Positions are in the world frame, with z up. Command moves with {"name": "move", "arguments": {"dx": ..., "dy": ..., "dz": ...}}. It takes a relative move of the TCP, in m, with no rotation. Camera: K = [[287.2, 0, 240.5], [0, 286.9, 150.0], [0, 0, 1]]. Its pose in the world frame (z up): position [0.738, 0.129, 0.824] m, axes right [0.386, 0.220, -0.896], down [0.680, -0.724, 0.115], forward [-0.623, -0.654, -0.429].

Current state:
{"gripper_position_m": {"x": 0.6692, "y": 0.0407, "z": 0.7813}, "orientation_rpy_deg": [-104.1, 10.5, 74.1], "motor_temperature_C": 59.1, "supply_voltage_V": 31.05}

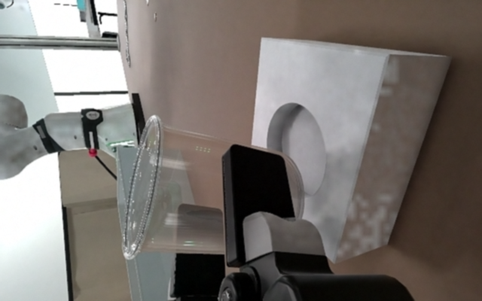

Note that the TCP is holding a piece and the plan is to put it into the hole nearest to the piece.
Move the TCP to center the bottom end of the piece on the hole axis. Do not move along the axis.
{"name": "move", "arguments": {"dx": -0.0239, "dy": 0.0051, "dz": 0.0000}}
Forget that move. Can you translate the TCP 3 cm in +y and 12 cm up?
{"name": "move", "arguments": {"dx": 0.0000, "dy": 0.0300, "dz": 0.1200}}
